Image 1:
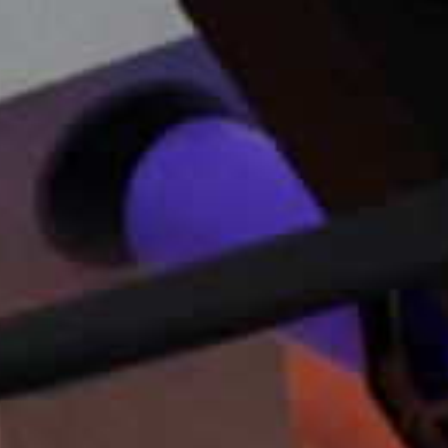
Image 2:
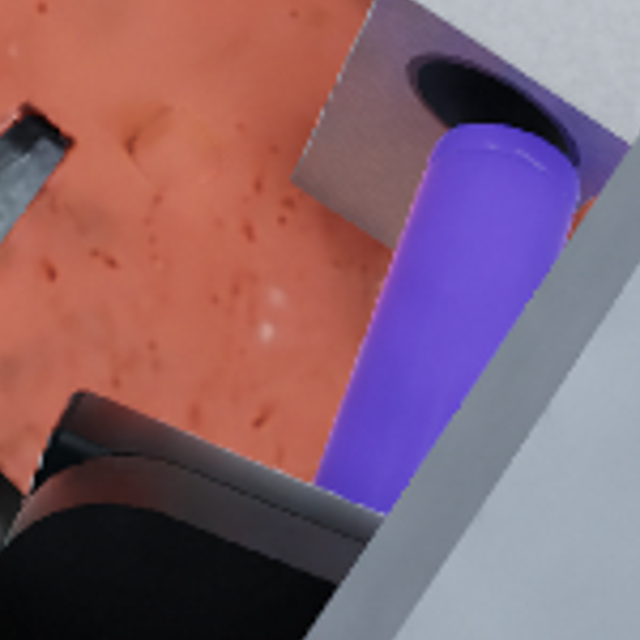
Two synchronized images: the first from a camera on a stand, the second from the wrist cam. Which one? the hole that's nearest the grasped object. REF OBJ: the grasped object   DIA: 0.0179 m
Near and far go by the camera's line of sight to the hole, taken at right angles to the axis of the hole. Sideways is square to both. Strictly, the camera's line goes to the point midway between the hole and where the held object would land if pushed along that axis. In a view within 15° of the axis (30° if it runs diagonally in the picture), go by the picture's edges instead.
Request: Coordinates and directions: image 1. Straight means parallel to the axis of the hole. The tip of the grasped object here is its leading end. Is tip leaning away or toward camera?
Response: away
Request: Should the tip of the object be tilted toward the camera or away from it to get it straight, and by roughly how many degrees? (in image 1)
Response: Toward the camera, 8.6°
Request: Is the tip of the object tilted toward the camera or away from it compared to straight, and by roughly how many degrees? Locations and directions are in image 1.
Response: Away from the camera, 8.6°
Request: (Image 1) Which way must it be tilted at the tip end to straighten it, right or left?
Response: right
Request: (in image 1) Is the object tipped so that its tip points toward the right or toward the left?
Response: Its tip points toward the left.
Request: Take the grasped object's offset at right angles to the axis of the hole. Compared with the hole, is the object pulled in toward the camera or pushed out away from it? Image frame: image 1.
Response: Pushed out
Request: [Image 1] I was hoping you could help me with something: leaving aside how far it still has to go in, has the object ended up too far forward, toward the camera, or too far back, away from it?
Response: back
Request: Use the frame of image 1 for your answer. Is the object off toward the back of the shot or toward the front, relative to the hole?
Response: Toward the back
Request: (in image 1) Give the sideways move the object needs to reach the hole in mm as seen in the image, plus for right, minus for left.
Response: -2.9 mm
